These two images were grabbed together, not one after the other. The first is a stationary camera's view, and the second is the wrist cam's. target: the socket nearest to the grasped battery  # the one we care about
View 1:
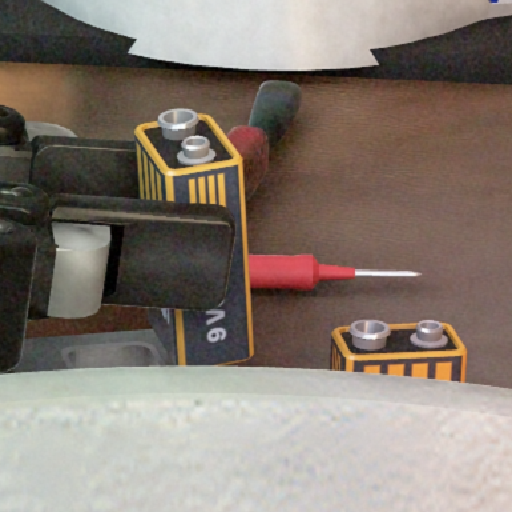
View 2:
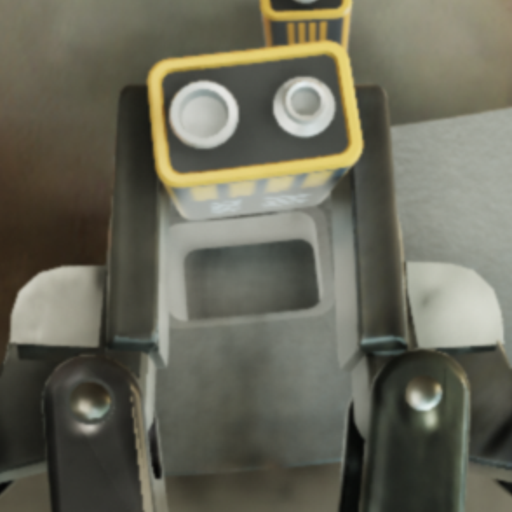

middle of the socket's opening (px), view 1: [120, 372]
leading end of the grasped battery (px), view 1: [200, 339]
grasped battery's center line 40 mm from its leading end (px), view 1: [189, 164]
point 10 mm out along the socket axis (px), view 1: [121, 328]
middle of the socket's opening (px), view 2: [242, 266]
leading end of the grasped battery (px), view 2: [248, 166]
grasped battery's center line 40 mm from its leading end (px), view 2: [253, 120]
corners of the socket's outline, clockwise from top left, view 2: [162, 224], [313, 209], [325, 307], [168, 321]
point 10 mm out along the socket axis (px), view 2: [238, 258]
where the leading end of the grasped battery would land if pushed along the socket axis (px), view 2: [251, 176]
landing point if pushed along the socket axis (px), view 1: [199, 372]

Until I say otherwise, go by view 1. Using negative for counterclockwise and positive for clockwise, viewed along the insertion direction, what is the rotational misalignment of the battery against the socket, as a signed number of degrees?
-2°

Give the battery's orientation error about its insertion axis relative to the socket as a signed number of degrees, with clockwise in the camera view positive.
-2°

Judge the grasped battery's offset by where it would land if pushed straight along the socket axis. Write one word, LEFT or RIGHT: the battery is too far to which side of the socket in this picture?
RIGHT

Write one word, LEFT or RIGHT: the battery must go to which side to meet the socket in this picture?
LEFT

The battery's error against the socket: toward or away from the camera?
Away

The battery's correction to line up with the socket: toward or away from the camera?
Toward

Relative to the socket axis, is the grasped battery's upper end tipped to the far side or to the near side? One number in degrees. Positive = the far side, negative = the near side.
-5

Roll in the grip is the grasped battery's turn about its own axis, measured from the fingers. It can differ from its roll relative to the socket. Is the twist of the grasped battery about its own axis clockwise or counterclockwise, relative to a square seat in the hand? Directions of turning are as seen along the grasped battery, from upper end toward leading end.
counterclockwise

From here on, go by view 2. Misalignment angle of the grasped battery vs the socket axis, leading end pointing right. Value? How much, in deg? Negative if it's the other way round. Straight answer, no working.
-4

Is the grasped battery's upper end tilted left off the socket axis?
no
